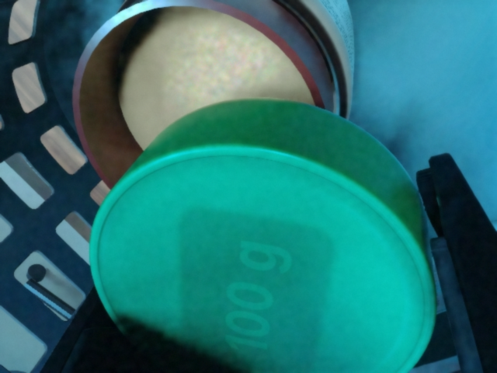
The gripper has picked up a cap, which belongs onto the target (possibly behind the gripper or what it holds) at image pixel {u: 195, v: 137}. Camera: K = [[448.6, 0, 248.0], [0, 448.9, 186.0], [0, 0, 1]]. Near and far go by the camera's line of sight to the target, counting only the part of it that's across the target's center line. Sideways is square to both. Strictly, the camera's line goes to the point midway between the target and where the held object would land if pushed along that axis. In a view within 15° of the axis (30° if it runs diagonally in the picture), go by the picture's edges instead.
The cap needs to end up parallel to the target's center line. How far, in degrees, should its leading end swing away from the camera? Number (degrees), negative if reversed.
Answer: -2

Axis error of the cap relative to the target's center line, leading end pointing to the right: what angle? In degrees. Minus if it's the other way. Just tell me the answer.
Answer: 1

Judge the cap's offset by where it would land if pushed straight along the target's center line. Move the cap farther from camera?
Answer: No

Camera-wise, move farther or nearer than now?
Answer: Nearer

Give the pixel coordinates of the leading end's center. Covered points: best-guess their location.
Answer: (268, 240)

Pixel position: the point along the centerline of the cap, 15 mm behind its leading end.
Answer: (254, 286)

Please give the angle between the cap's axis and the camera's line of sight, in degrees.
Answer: 39°

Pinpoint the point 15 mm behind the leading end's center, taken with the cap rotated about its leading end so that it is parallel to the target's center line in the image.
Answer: (255, 287)

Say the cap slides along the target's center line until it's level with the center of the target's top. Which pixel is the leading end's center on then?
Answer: (274, 219)

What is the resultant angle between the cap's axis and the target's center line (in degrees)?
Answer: 2°
